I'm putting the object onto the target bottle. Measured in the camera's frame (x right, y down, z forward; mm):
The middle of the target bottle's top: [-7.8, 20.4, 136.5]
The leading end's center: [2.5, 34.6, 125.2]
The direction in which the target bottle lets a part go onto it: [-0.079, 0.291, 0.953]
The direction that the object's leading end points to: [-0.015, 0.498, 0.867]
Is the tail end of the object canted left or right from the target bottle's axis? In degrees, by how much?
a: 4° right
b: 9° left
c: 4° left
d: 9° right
c
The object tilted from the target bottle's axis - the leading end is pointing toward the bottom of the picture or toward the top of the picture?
down
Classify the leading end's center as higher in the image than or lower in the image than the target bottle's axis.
lower
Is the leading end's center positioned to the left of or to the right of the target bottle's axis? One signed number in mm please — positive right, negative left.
9.8
